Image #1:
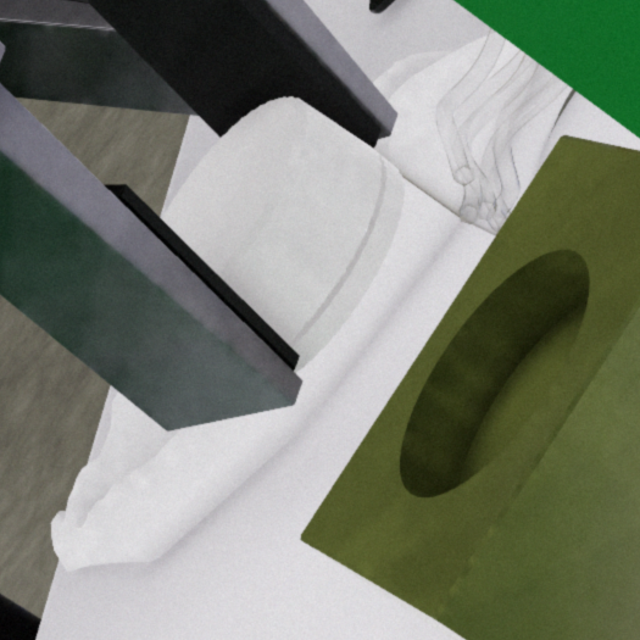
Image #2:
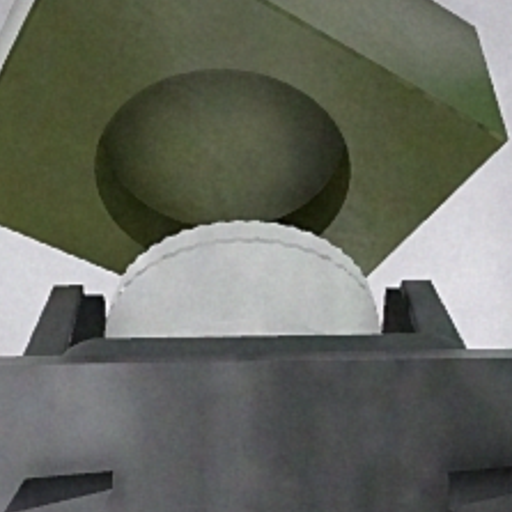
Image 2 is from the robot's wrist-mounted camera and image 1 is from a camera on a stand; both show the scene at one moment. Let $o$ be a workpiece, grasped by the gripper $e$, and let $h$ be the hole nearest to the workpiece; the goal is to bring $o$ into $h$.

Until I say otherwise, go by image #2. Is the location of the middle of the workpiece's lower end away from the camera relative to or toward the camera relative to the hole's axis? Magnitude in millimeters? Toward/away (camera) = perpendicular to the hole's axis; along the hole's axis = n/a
Away, 0.7 mm

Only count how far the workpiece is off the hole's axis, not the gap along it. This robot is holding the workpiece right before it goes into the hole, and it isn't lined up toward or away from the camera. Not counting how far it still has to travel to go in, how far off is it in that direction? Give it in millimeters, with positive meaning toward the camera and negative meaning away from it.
-0.7 mm

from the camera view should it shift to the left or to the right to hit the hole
to the left

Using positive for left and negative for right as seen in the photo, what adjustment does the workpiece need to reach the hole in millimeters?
+3.4 mm

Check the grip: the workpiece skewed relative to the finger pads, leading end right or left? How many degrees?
0°

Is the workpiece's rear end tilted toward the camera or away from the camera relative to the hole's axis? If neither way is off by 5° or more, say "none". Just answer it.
none

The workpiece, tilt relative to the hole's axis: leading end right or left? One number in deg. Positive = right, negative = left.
-1

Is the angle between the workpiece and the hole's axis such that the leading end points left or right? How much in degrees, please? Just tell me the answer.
Left, 1°
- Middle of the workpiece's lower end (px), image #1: [318, 277]
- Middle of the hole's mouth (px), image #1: [493, 372]
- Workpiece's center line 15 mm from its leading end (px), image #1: [234, 220]
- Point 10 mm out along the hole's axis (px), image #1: [440, 335]
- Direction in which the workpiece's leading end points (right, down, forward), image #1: [0.75, 0.53, 0.39]
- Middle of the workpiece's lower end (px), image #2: [242, 319]
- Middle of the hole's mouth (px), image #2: [222, 179]
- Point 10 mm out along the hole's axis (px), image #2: [221, 220]
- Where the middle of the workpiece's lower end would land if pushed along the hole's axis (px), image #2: [243, 182]
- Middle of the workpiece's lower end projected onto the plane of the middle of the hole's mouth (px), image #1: [483, 392]

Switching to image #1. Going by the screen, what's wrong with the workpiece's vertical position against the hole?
It's low

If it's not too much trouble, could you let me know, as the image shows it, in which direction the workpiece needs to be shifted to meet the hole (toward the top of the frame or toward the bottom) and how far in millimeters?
Toward the top of the frame, 3.2 mm
